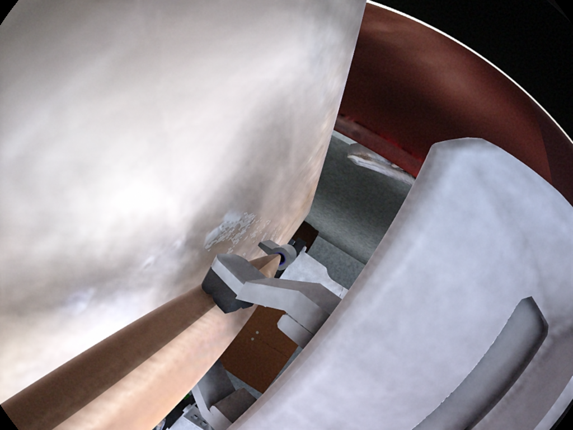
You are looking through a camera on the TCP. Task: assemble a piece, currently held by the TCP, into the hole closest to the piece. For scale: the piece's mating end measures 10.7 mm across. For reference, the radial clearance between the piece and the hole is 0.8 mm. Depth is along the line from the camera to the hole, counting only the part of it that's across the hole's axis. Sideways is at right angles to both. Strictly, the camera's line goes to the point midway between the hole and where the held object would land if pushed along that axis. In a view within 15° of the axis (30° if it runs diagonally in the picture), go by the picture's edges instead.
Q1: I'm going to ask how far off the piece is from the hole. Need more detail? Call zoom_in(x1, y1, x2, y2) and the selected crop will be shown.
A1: zoom_in(220, 220, 320, 320)
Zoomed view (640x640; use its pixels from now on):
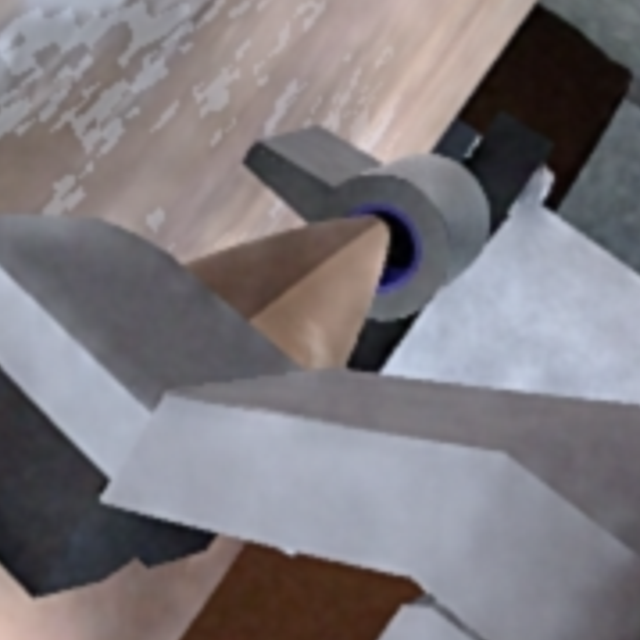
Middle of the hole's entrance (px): [376, 248]
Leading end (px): [371, 233]
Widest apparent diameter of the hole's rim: 77 px
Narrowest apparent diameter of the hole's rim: 73 px
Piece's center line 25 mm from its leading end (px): [336, 264]
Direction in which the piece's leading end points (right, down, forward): [0.16, 0.00, 0.99]
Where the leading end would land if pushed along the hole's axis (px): [375, 231]

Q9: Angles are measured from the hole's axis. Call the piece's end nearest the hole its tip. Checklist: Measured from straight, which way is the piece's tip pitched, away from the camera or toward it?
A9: The tip is pitched 2° away from the camera.

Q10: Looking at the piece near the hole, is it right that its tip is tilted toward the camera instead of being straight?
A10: No

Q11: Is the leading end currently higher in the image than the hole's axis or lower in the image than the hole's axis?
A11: Higher

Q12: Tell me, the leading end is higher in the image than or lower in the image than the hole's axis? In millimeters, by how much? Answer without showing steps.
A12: 2.4 mm higher

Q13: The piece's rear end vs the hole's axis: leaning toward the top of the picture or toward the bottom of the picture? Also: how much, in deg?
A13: 3 deg down

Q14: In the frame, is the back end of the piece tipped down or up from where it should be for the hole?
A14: down
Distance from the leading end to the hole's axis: 2.8 mm
